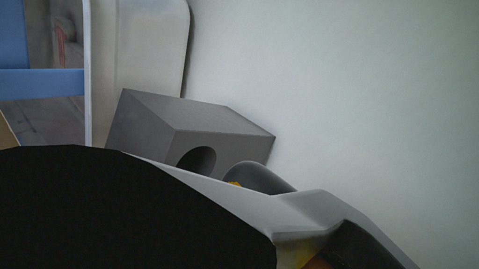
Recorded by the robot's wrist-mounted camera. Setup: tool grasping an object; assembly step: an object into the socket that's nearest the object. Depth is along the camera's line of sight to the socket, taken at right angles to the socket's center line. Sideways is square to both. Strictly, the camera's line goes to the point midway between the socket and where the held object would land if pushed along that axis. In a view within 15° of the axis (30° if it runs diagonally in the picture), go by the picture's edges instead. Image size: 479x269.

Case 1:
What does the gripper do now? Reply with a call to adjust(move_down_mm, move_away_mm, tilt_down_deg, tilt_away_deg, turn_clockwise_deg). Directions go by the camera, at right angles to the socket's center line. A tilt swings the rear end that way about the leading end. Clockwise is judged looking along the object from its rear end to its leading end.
adjust(5.9, 13.0, -4, -7, 0)

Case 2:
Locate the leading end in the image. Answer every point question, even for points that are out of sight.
[231, 174]

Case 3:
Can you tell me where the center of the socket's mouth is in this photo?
[195, 168]

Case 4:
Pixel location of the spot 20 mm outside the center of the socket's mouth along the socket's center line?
[233, 202]

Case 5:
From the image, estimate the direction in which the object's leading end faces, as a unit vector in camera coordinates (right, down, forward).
[-0.68, -0.56, 0.47]

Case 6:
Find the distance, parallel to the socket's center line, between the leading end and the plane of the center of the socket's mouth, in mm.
21.0 mm

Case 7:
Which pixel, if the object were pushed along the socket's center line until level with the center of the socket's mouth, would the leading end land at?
[187, 139]
